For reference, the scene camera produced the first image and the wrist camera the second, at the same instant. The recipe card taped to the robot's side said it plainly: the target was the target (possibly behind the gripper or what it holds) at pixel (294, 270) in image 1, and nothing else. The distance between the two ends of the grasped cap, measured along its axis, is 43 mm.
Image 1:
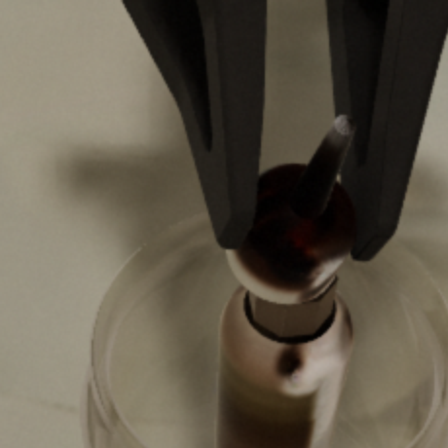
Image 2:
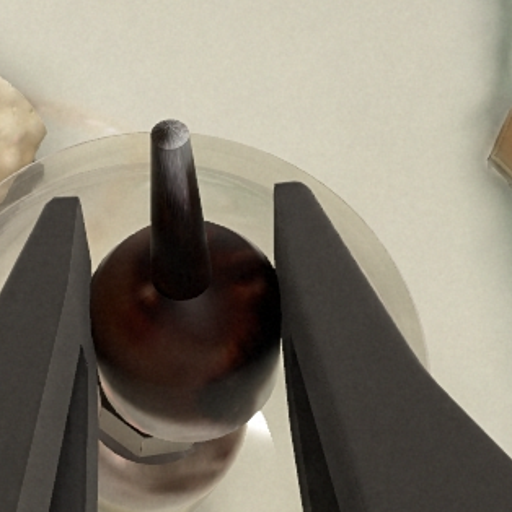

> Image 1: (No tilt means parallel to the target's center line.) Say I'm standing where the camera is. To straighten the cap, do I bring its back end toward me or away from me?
Away

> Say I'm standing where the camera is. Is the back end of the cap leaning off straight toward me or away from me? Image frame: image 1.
Toward

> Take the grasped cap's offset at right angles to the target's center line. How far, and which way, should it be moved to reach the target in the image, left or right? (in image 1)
3 mm right

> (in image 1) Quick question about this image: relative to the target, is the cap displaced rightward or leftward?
It's displaced leftward.

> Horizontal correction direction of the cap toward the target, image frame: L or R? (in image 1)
R

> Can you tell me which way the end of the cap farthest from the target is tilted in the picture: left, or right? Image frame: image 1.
Right

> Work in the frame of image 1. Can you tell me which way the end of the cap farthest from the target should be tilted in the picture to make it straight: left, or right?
Left

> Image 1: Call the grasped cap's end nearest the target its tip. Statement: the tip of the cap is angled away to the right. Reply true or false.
false
